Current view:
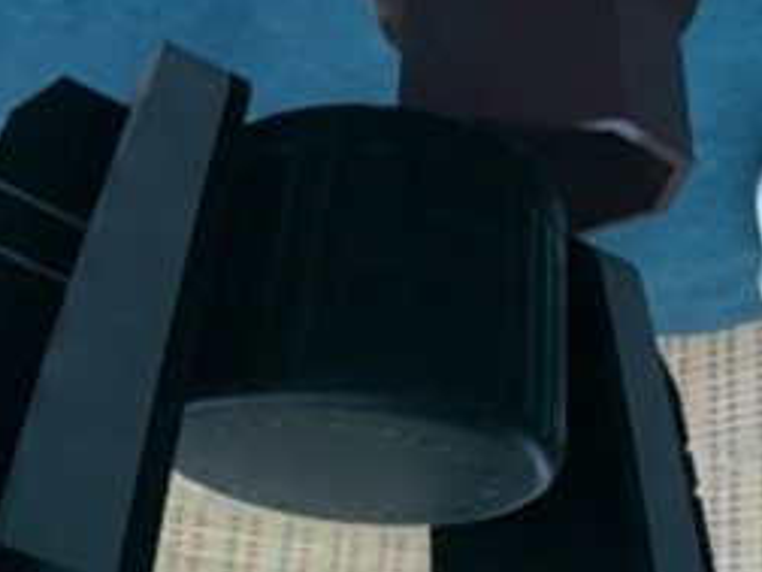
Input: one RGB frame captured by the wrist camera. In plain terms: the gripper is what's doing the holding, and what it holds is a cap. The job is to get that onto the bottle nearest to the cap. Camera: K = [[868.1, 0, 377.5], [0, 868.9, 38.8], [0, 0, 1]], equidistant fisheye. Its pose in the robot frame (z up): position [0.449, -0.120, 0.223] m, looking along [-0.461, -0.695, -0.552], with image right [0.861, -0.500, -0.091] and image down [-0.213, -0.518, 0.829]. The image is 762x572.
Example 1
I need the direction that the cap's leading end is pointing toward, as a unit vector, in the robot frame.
[-0.09, -0.18, -0.98]
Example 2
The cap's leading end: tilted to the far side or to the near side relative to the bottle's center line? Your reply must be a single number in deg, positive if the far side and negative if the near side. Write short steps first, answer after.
If it were straight, the cap would be seen about 69° from end-on
It's seen about 57° from end-on
Its back end leans 69 - 57 = 12° to the near side, so its leading end points to the far side
So: 12
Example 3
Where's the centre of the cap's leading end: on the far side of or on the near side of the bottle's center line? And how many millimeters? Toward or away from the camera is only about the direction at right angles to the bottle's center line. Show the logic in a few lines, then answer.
Leading end at (372, 233), bottle at (540, 188)
Gap along the axis ≈ 5.0 mm
Pushed straight on, it lands at (378, 175)
Its miss has a component of 6.0 px to the near side
Scale that way ≈ 5.14 px/mm
Offset = 6.0 / 5.14 = 1.2 mm
So: Near side, 1.2 mm
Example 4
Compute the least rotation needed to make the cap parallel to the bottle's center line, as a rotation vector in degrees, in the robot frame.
[11, -5, 0]
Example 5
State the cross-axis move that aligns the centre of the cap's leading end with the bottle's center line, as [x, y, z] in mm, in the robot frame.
[11.2, -6.9, 0.0]
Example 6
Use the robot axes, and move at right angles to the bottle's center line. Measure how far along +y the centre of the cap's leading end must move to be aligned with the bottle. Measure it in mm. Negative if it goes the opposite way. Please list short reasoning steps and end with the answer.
Move right ≈ 13.1 mm, along [0.89, -0.45, 0.00]
Move to the far side ≈ 1.2 mm, along [-0.45, -0.89, 0.00]
y: 13.1 × -0.45 + 1.2 × -0.89 = -7.0 mm
So: -7.0
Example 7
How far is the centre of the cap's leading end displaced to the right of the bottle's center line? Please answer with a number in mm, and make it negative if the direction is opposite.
-13.1
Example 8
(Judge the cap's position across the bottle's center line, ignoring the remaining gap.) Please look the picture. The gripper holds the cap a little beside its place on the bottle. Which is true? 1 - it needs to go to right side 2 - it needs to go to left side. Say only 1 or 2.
1
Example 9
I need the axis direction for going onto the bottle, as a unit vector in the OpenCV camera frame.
[0.09, -0.83, 0.55]
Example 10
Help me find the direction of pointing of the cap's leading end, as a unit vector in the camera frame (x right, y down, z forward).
[0.10, -0.70, 0.71]
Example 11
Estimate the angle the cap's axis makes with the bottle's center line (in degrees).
12 degrees
